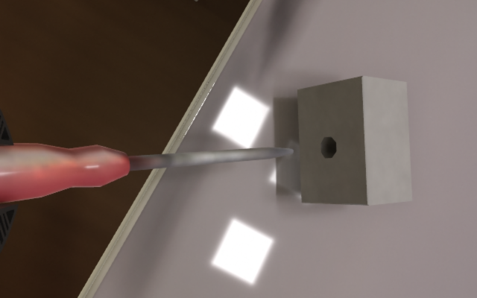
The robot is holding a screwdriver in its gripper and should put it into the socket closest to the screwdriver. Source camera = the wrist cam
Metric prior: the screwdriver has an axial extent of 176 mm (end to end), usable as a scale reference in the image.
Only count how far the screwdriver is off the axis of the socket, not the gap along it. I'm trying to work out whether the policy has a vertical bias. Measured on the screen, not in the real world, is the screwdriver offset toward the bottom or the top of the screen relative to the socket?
Bottom
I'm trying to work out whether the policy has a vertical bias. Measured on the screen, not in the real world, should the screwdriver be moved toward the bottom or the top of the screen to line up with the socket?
Top
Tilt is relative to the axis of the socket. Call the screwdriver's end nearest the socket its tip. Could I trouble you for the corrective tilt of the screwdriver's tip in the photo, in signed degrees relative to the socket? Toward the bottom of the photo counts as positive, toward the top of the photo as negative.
+3°
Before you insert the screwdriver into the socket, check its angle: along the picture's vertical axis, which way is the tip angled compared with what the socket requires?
Up
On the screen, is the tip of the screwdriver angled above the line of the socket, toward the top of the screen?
Yes
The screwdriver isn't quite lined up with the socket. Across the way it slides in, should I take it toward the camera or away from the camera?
toward
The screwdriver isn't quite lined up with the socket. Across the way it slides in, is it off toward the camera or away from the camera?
away
